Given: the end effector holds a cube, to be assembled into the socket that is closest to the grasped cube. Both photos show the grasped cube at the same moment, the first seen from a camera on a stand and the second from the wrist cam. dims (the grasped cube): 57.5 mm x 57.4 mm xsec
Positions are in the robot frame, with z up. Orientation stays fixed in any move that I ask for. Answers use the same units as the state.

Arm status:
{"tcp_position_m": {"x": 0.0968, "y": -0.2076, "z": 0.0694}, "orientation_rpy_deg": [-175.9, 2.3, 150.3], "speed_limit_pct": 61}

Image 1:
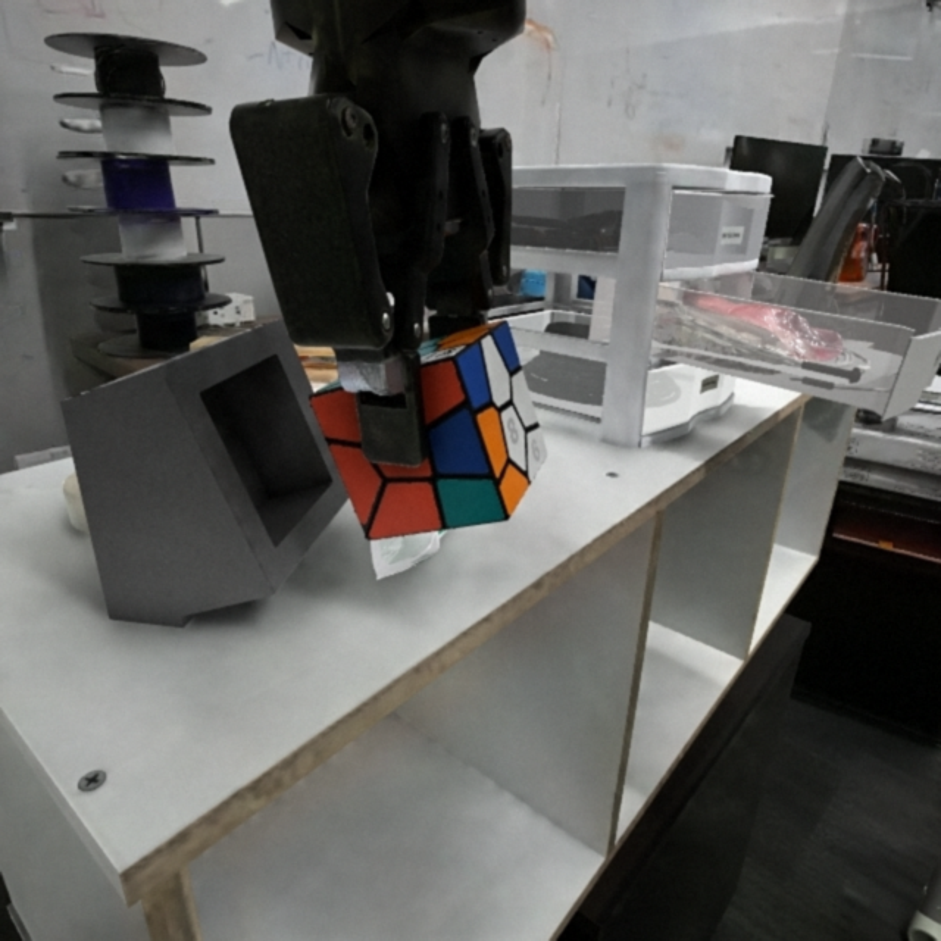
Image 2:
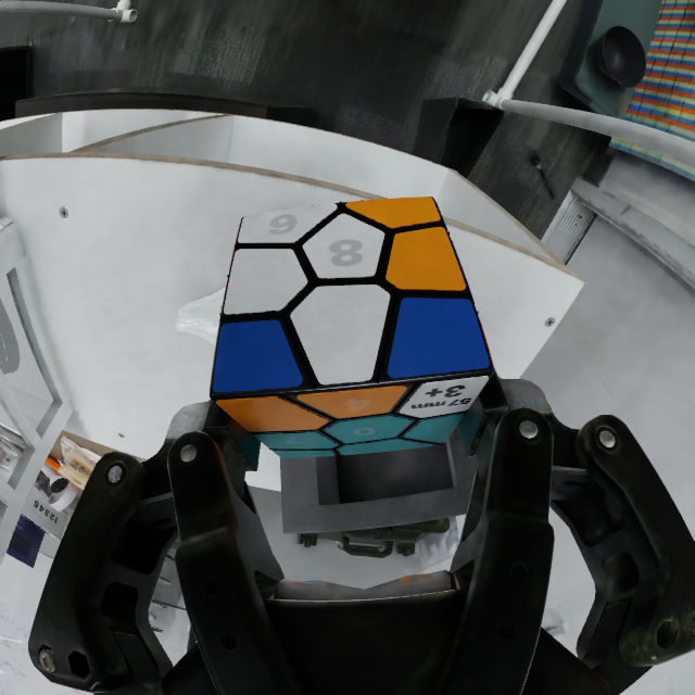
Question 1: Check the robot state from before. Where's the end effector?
{"x": 0.0968, "y": -0.2076, "z": 0.0694}
